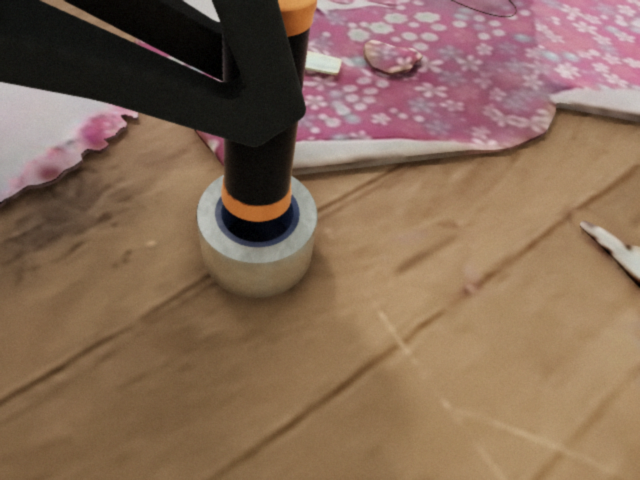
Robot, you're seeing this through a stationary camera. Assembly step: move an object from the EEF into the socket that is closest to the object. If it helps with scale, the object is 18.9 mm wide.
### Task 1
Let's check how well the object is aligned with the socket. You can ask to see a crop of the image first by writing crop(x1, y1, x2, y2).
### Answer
crop(190, 110, 350, 270)
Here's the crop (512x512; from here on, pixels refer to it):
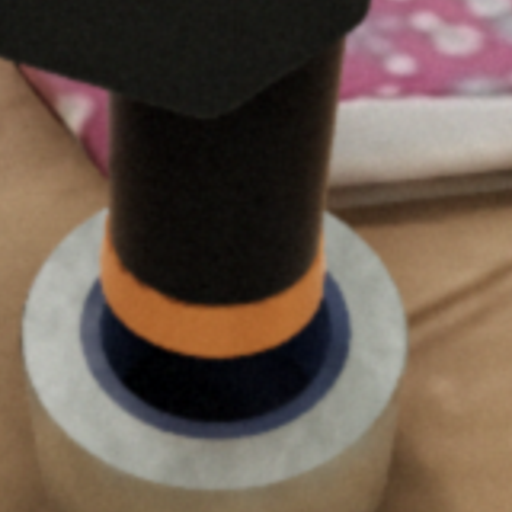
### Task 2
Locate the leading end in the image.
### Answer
(212, 279)
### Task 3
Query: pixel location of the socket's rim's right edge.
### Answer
(331, 326)
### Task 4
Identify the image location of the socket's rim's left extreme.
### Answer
(99, 325)
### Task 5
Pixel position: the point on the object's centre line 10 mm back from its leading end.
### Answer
(217, 192)
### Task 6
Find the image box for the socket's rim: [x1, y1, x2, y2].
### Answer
[100, 236, 330, 422]
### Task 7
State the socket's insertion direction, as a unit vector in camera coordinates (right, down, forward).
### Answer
[-0.10, 0.54, 0.83]
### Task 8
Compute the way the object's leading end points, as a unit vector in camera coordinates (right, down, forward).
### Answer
[-0.14, 0.64, 0.75]
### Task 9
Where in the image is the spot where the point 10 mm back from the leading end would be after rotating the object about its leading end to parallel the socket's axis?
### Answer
(212, 203)
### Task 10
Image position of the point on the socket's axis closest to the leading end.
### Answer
(216, 281)
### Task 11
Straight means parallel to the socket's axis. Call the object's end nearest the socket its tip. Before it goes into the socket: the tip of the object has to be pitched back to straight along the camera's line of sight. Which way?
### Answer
Away from the lens
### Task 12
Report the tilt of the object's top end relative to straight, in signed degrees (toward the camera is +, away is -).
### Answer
-7°
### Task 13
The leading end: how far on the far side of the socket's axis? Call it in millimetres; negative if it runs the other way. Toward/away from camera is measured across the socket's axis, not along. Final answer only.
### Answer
0
